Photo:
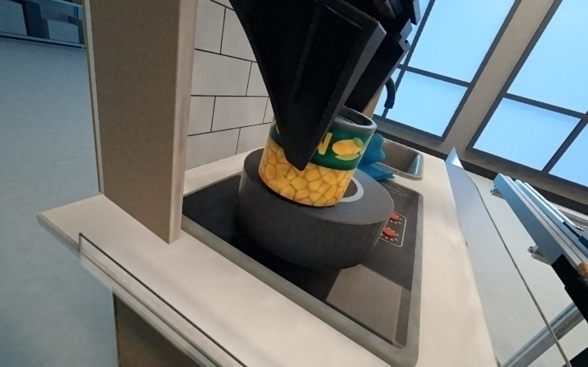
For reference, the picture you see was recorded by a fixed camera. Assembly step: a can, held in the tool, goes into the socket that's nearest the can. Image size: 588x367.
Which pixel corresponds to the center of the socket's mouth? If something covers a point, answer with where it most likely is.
(319, 176)
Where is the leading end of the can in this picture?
(301, 180)
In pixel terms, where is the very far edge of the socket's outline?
(323, 163)
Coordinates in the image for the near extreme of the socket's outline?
(315, 193)
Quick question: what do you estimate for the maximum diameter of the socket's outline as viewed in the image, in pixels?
79 px
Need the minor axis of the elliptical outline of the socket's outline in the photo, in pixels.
30 px
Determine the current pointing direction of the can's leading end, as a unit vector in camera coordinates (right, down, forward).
[-0.30, 0.84, 0.46]
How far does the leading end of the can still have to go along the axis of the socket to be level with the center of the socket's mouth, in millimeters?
3.6 mm
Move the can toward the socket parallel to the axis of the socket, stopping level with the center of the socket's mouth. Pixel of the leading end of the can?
(299, 184)
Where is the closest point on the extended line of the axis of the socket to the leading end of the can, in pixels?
(321, 172)
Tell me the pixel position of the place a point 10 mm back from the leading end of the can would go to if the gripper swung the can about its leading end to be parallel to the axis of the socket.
(304, 168)
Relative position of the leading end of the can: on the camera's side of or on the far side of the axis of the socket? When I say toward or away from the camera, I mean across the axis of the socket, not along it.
Camera's side
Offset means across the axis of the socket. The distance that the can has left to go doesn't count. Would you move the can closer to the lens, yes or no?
No
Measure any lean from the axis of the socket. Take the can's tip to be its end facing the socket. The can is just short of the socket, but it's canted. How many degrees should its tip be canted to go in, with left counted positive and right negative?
-2.7°
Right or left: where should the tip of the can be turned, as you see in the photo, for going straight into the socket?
right
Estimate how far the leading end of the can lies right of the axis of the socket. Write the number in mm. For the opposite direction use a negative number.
-13.0
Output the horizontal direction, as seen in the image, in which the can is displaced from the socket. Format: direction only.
left
